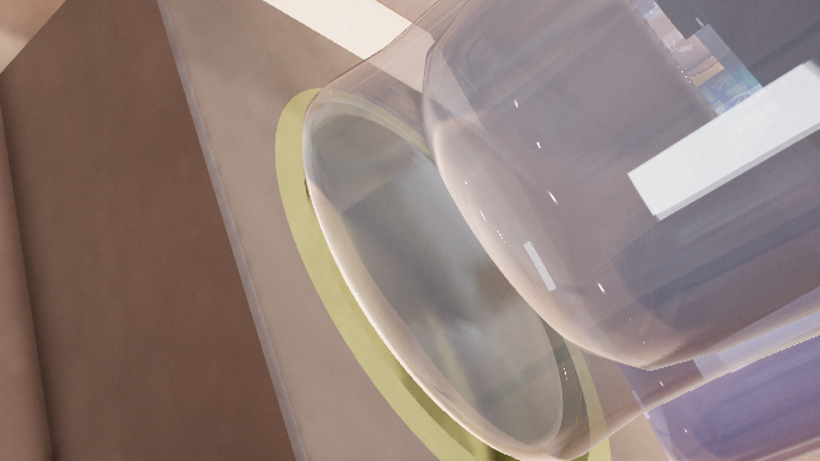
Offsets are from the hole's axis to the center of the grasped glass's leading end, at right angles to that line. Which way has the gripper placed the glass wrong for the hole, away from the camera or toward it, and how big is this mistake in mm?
Toward the camera, 4.0 mm.
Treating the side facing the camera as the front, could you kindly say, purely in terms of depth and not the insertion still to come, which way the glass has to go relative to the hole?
Toward the back
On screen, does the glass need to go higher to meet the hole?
No
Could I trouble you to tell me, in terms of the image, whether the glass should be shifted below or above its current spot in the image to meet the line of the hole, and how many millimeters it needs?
Below, 3.1 mm
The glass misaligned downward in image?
No
